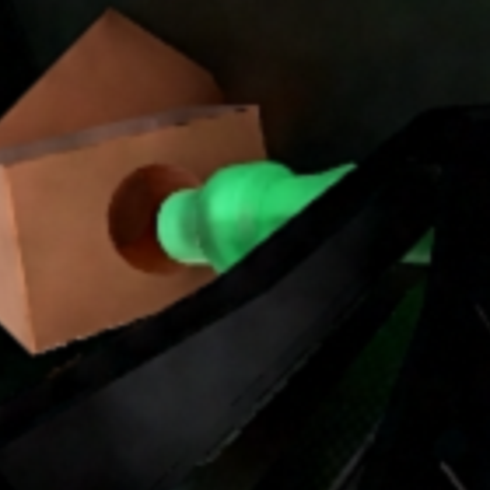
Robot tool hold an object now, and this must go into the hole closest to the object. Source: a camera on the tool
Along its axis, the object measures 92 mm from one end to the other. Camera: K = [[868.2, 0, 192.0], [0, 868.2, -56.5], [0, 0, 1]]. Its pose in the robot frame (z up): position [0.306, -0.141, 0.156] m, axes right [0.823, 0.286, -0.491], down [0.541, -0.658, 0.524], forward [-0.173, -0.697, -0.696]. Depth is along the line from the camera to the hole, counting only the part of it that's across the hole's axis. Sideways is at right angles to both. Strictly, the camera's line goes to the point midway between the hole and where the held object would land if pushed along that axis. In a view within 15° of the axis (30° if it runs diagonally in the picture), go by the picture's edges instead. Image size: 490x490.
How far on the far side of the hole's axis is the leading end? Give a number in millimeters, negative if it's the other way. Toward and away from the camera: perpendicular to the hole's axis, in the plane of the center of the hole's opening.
-0.9

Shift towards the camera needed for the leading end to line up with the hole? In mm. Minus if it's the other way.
-0.9

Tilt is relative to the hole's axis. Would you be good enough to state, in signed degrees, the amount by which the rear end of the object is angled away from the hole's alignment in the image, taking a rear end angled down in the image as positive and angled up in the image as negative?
-12°

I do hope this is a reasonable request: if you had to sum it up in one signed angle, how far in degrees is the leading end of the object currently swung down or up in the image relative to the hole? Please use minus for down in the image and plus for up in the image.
-12°

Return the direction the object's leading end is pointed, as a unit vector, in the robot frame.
[-0.56, -0.83, 0.00]

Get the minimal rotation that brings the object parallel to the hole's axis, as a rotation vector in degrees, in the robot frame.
[16, -11, 8]

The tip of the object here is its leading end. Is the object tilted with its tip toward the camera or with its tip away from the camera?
It's tilted 17° with its tip toward the camera.

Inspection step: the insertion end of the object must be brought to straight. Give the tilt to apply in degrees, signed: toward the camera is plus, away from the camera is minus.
-17°

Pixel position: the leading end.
x=182, y=226

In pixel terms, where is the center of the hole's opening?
x=162, y=218

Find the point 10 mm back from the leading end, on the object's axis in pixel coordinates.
x=226, y=224

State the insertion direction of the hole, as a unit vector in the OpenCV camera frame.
[-0.42, 0.17, 0.89]

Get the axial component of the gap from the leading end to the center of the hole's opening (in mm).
10.8 mm

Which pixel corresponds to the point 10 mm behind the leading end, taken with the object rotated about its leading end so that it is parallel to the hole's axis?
x=209, y=234

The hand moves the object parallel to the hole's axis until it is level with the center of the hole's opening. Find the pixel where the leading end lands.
x=157, y=219
